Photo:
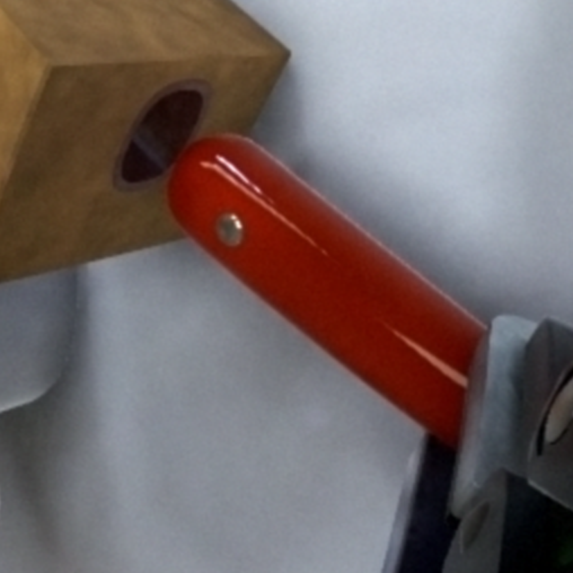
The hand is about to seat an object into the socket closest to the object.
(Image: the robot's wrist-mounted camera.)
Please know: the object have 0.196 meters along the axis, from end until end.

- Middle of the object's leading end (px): (186, 160)
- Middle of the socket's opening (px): (162, 137)
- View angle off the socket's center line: 59°
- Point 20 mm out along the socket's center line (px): (242, 218)
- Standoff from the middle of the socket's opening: 6 mm
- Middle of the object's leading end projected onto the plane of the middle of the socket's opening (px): (163, 136)

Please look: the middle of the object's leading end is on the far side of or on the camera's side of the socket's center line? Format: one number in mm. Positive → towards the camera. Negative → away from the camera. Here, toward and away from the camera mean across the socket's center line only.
0

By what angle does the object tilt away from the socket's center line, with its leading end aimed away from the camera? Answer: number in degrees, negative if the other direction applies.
4

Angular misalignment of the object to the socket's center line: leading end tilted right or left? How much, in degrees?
4° left

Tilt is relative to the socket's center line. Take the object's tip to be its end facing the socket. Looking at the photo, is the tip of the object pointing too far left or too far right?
It's pointing too far left.

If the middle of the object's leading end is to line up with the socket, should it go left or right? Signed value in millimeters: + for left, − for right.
0
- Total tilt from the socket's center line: 6°
